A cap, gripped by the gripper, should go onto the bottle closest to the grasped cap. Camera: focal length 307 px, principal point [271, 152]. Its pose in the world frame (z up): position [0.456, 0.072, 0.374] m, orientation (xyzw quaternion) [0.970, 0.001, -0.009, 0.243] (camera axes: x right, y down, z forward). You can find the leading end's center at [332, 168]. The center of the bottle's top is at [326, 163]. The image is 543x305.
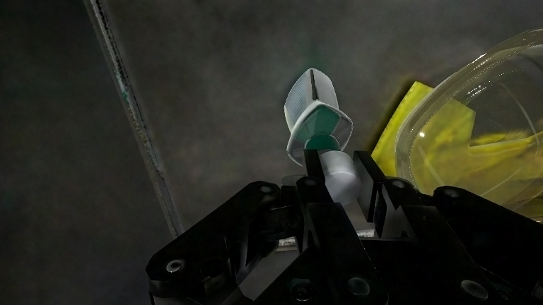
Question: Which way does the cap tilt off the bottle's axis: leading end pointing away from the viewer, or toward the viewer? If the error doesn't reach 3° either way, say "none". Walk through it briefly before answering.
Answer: If it were straight, the cap would be seen about 32° from end-on
It's seen about 37° from end-on
Its tail end leans 37 - 32 = 5° away from the viewer, so its leading end points toward the viewer
So: toward

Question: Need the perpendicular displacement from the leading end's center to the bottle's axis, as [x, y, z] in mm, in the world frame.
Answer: [-3.7, 2.1, 0.0]

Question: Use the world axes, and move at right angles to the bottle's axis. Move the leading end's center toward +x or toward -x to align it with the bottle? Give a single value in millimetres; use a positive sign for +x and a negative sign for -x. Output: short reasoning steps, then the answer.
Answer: Move to the right ≈ -2.8 mm, along [0.95, 0.32, 0.00]
Move away from the viewer ≈ -3.2 mm, along [0.32, -0.95, 0.00]
x: -2.8 × 0.95 + -3.2 × 0.32 = -3.7 mm
So: -3.7

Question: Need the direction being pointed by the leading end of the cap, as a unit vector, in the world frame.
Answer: [-0.02, 0.08, -1.00]

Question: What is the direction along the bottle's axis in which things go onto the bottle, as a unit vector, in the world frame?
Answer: [0.00, 0.00, -1.00]

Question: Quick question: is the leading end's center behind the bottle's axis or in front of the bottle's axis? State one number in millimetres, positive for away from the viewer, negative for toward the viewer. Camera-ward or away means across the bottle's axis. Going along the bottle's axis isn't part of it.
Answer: 3.2

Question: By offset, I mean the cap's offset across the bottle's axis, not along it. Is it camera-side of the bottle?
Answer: No.

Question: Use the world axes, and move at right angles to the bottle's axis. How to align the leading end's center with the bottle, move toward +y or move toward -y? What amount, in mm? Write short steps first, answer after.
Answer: Move to the right ≈ -2.8 mm, along [0.95, 0.32, 0.00]
Move away from the viewer ≈ -3.2 mm, along [0.32, -0.95, 0.00]
y: -2.8 × 0.32 + -3.2 × -0.95 = 2.1 mm
So: +y, 2.1 mm

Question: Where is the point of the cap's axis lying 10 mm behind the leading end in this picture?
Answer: [335, 179]

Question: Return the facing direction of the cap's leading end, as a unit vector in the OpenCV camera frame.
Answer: [0.00, -0.54, 0.84]

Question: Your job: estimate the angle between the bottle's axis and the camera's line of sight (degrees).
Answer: 31°

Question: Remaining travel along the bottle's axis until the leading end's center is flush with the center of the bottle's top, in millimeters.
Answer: 1.0 mm

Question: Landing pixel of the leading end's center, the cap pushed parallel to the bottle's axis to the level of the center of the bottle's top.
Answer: [332, 167]
